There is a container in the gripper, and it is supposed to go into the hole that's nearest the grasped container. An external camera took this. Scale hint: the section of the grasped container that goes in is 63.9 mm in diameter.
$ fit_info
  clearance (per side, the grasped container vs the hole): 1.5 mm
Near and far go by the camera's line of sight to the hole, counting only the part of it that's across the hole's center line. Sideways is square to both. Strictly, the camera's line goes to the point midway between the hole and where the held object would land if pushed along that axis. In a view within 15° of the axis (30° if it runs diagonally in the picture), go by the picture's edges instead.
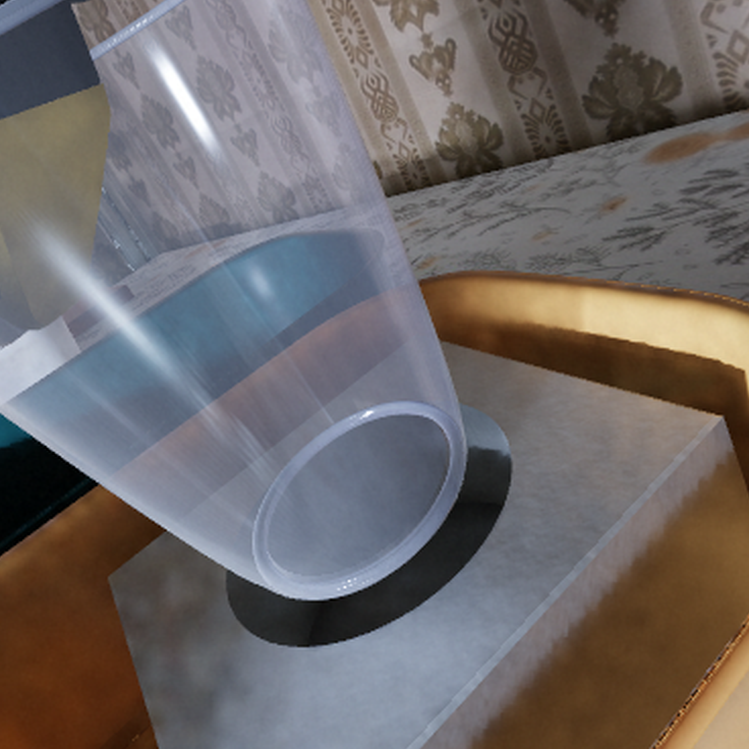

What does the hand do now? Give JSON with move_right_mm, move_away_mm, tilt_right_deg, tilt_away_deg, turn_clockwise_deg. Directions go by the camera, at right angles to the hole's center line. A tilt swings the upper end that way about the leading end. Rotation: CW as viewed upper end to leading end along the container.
{"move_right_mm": -0.3, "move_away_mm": 4.6, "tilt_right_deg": 4, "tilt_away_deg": 3, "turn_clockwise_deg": 0}

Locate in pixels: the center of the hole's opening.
(363, 502)

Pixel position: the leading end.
(359, 492)

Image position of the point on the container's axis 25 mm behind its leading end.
(294, 406)

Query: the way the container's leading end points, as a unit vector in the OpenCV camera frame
[0.48, 0.77, 0.42]

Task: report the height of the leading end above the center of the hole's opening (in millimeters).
5.8

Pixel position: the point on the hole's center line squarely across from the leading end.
(351, 483)

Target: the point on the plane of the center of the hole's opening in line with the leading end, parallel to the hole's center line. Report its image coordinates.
(371, 512)
